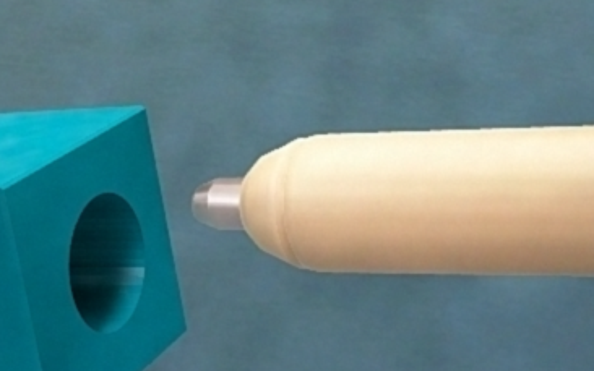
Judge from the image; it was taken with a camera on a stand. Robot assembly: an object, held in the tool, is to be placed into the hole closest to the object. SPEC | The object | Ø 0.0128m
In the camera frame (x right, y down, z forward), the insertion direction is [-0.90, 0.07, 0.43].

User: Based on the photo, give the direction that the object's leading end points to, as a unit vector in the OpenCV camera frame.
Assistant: [-0.90, 0.06, 0.44]
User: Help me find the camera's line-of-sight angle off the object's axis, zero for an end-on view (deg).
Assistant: 60.7 degrees
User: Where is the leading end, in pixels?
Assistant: (197, 203)
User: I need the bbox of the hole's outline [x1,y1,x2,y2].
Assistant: [69, 192, 144, 333]
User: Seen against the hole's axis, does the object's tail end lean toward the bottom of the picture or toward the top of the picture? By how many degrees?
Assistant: down, 0.5 degrees
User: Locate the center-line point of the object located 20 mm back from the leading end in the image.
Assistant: (388, 202)
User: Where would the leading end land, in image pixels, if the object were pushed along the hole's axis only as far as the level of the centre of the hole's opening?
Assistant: (90, 205)
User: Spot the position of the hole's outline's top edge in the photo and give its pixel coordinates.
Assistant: (109, 192)
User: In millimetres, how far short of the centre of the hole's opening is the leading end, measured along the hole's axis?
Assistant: 12 mm
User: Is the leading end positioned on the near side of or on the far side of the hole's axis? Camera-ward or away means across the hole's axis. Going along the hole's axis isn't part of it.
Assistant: near side
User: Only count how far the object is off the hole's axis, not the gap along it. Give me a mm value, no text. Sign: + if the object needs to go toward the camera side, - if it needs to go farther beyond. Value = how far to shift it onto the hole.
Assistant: -3
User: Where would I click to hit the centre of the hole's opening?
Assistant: (108, 262)
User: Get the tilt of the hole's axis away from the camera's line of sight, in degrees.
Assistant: 57.2 degrees
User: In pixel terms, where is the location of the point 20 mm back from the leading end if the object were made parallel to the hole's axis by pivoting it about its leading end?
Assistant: (389, 200)
